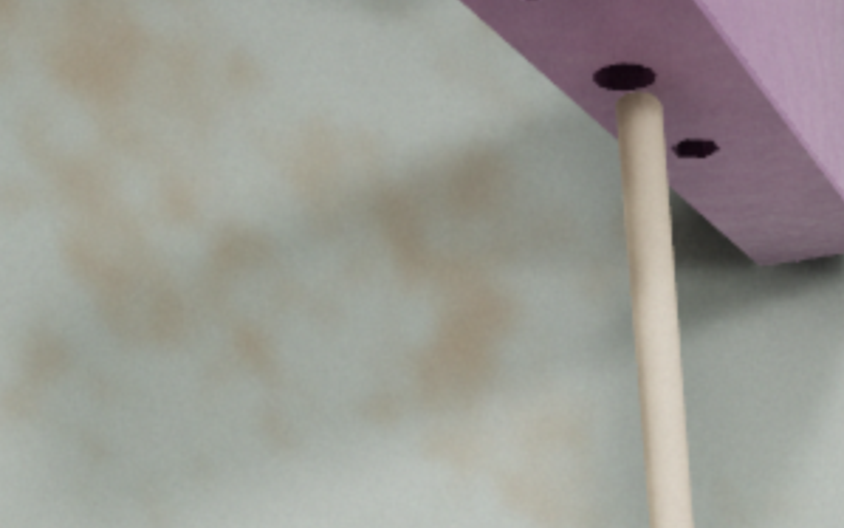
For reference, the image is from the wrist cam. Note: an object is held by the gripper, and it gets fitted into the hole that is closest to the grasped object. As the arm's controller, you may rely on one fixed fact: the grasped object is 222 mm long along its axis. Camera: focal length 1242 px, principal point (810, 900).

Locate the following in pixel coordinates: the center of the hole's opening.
(624, 77)
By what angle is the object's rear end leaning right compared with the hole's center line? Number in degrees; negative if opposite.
0
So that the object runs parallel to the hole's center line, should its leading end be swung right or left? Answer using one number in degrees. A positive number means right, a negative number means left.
0
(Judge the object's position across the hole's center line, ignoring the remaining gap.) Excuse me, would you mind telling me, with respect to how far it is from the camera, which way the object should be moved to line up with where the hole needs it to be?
Nearer the camera
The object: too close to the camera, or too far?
Too far
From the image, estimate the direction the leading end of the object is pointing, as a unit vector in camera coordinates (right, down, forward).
[-0.08, -0.98, -0.19]
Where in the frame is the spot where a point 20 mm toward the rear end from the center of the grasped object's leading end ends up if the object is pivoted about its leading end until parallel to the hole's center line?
(659, 335)
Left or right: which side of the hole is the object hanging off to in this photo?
right
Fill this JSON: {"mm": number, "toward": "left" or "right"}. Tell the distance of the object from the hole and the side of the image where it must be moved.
{"mm": 1.0, "toward": "left"}
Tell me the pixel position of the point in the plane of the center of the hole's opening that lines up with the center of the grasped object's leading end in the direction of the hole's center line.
(636, 84)
